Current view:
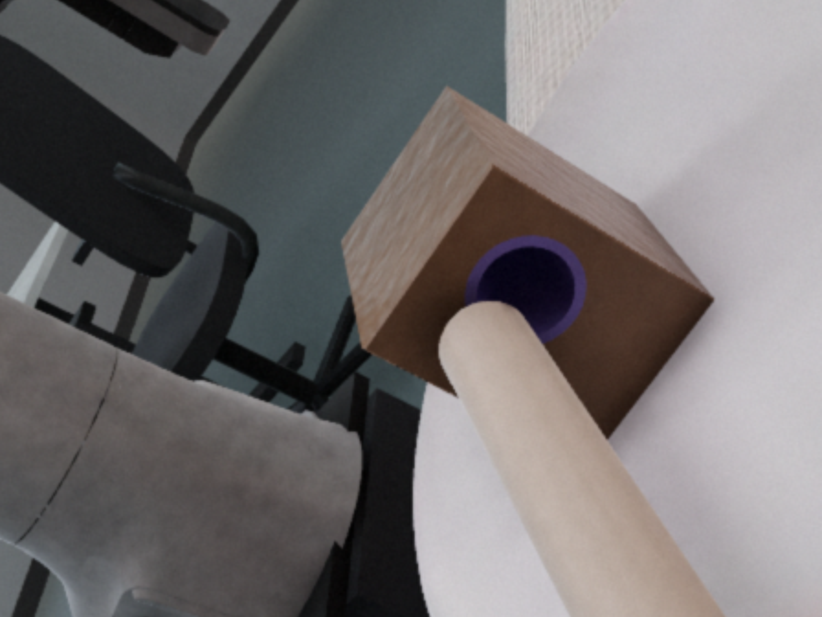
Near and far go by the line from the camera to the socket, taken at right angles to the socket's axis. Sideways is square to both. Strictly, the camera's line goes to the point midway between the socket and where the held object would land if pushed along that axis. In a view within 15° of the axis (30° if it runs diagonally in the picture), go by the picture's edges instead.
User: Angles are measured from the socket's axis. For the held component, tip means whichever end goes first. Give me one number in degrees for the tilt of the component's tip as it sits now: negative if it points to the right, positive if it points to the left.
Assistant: +5°
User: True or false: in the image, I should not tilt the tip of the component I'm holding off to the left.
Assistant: True
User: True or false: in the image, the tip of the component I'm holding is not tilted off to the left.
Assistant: False
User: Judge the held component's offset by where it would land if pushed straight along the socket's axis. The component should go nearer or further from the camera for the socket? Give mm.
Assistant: Nearer, 2.6 mm.
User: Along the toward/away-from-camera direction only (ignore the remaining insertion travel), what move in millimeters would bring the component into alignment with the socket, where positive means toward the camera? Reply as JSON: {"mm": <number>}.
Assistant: {"mm": 2.6}
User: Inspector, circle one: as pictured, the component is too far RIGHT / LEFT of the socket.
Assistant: Left
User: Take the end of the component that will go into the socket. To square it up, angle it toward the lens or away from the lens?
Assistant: Away from the lens
